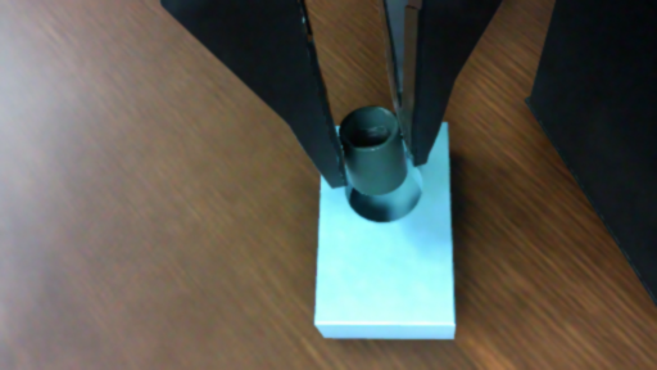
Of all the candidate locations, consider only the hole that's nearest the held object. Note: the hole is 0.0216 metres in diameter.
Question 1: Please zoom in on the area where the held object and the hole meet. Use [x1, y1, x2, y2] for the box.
[310, 110, 460, 260]
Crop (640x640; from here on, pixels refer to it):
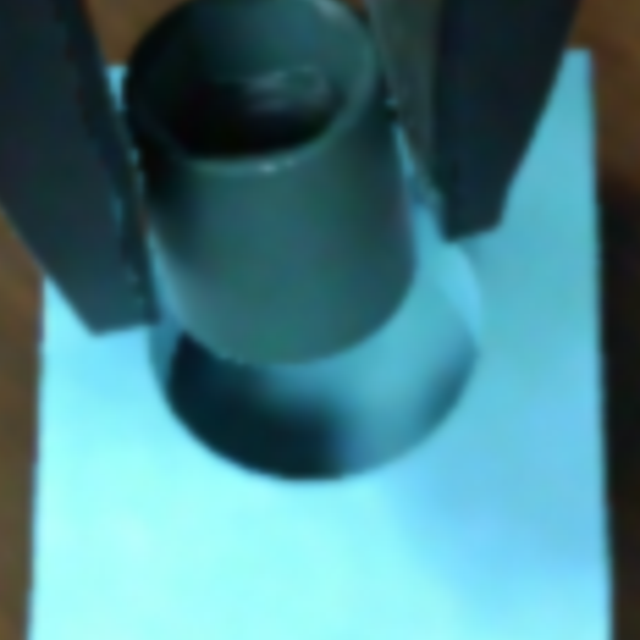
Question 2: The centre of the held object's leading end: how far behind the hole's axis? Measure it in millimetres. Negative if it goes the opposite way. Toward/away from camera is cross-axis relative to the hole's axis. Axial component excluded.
2.4
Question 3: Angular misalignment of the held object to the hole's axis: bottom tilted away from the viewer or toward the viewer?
Toward
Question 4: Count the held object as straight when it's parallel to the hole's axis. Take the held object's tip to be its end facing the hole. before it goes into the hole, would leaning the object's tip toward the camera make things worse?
yes
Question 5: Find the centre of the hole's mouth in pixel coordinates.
x=312, y=323
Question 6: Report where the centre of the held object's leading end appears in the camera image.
x=291, y=271
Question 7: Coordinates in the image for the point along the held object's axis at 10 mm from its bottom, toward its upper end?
x=270, y=167
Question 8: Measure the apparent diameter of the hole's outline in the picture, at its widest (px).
336
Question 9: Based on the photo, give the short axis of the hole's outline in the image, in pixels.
306
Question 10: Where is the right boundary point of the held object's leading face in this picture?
x=417, y=247
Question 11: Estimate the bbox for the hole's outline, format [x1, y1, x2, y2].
[147, 172, 481, 481]
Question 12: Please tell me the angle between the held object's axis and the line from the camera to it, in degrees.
40
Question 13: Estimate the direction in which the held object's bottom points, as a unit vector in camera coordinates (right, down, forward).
[0.18, 0.62, 0.77]
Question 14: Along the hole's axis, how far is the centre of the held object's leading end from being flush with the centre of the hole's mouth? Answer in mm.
3.3 mm
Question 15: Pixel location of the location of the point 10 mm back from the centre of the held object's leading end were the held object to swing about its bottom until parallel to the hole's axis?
x=279, y=202
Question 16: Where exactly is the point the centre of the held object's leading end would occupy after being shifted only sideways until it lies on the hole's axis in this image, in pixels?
x=309, y=303
